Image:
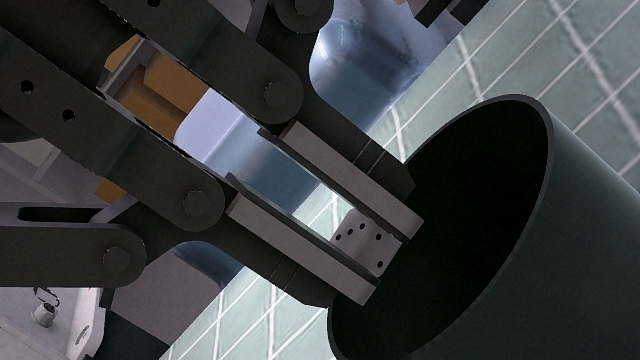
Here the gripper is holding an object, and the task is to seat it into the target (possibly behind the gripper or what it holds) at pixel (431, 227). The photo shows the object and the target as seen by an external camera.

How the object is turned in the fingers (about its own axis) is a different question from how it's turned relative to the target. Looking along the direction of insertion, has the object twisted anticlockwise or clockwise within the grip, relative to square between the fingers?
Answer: anticlockwise

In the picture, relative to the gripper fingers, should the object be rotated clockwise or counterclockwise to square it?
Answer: It should be rotated clockwise.

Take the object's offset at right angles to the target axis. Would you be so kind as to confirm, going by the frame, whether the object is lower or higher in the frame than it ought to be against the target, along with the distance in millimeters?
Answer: Lower, 11.9 mm

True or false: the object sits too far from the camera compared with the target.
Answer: True

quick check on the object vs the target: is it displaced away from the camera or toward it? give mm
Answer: away from the camera, 4.8 mm

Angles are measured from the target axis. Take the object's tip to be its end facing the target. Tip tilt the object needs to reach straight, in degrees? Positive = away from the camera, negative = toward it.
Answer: -18°

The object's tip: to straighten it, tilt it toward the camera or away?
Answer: Toward, by 18°.
